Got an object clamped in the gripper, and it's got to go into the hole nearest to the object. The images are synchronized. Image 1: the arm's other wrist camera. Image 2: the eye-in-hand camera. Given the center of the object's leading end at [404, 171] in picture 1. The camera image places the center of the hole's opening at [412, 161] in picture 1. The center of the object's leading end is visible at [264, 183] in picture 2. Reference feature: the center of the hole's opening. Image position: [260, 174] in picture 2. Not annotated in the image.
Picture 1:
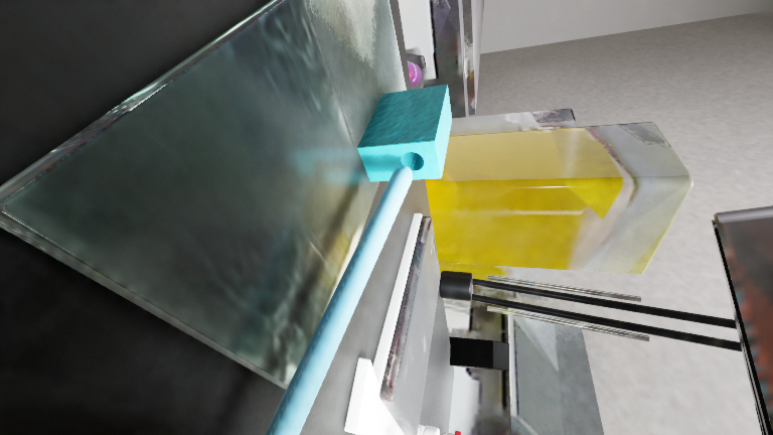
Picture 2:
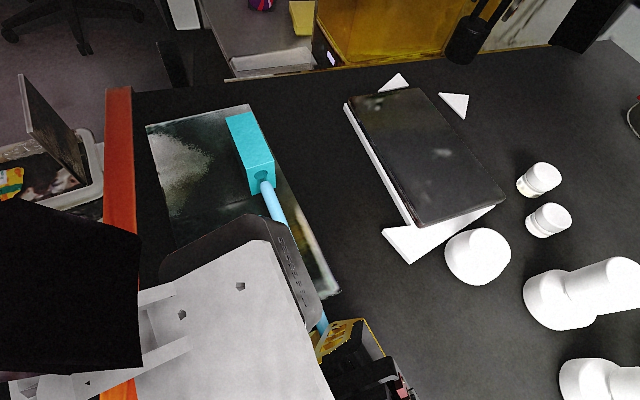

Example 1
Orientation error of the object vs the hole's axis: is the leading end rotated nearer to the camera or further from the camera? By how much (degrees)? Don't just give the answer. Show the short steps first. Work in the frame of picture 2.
If it were straight, the object would be seen about 58° from end-on
It's seen about 65° from end-on
Its tail end leans 65 - 58 = 7° further from the camera, so its leading end points nearer to the camera
Answer: 7° nearer
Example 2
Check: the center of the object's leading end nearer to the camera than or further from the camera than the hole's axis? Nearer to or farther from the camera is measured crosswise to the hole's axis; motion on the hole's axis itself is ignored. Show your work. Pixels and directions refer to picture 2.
Picture 2: leading end at [264, 183], hole at [260, 174]
Picture 1: leading end at [404, 171], hole at [412, 161]
Let g be the gap along the axis, d the offset away from picture 2's camera, and s the offset to the right in picture 2
s ≈ -0.2 mm
In picture 2 it looks 6.8 mm out along the axis: 0.83 g + 0.55 d = 6.8
In picture 1 it looks -2.0 mm across the axis (right is positive): -0.84 d + 0.54 s = -2.0
Solving: g = 6.7 mm, d = 2.3 mm
Answer: further
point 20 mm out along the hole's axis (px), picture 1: [403, 191]
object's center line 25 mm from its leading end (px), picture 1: [385, 212]
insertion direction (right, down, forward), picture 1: [0.23, -0.74, 0.63]
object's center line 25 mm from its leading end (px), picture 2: [276, 213]
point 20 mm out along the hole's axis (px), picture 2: [270, 196]
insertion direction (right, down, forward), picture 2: [-0.41, -0.81, 0.42]
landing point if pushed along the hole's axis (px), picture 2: [261, 176]
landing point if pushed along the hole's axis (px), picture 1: [407, 162]
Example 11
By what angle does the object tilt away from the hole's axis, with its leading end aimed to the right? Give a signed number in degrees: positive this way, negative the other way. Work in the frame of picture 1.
6
